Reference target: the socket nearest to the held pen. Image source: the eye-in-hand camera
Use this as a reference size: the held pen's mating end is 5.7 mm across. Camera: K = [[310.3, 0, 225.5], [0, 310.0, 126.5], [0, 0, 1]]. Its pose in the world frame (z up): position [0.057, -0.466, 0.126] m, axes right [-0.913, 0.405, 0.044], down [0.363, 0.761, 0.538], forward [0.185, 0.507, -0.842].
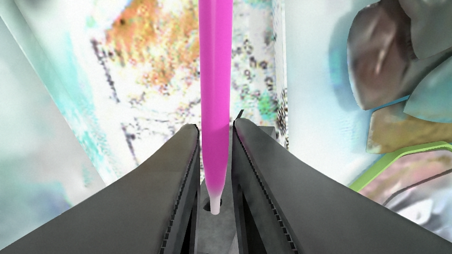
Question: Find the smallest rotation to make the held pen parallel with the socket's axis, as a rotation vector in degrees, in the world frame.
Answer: [0, 0, 12]
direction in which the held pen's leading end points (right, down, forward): [-0.02, 0.84, 0.54]
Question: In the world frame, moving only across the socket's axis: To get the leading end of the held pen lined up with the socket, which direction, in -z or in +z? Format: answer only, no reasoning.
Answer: -z
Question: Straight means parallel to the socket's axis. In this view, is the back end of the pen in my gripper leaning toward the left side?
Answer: No
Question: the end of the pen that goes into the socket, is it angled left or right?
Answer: left
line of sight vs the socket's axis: 45 deg
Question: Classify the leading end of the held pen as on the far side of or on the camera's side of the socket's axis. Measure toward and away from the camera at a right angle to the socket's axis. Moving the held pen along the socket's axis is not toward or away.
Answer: camera's side
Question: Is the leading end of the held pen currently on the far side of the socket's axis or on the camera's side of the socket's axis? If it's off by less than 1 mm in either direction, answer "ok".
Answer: camera's side
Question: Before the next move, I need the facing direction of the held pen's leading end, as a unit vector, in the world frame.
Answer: [0.42, 0.91, 0.00]
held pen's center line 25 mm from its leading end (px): (215, 146)
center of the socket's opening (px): (212, 203)
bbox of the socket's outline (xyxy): [201, 195, 222, 211]
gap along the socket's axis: 3.1 mm
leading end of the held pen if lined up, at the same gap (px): (210, 196)
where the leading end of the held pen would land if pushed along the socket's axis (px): (217, 217)
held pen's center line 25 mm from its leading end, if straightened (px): (196, 148)
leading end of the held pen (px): (215, 211)
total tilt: 12 deg
